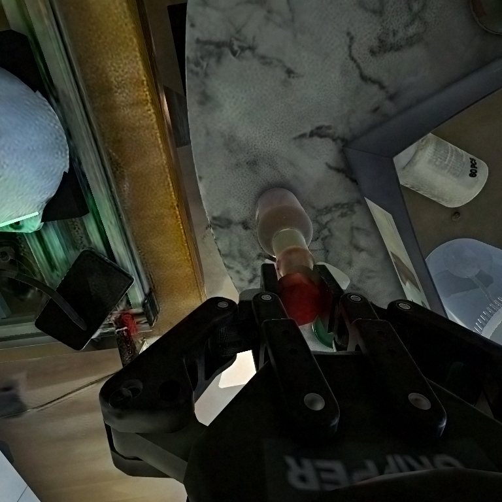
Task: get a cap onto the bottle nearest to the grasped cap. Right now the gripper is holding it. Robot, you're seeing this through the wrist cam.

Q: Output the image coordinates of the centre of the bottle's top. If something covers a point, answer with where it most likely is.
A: (300, 278)
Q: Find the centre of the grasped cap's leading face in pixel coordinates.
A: (294, 293)
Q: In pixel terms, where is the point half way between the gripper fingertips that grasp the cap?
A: (291, 279)
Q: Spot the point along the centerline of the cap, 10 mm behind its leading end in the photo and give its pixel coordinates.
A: (297, 301)
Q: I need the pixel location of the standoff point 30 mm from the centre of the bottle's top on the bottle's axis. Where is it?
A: (308, 305)
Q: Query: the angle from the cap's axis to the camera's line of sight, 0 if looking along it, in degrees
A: 26.8 degrees
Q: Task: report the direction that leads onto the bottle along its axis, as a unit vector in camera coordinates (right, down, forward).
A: [0.00, -0.38, 0.92]
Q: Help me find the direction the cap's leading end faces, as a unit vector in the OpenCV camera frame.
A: [-0.03, -0.29, 0.96]
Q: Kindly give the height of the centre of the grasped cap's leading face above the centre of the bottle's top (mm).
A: 18 mm
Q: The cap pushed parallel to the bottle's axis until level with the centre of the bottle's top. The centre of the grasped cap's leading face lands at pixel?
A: (290, 277)
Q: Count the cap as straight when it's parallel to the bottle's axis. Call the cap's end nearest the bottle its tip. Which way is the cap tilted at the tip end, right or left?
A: Left
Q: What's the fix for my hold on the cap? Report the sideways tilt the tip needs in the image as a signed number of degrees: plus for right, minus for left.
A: 3.6°
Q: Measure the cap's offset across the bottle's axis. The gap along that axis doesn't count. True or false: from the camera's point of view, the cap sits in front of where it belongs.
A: True
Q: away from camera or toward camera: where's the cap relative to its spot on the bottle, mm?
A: toward camera, 2 mm
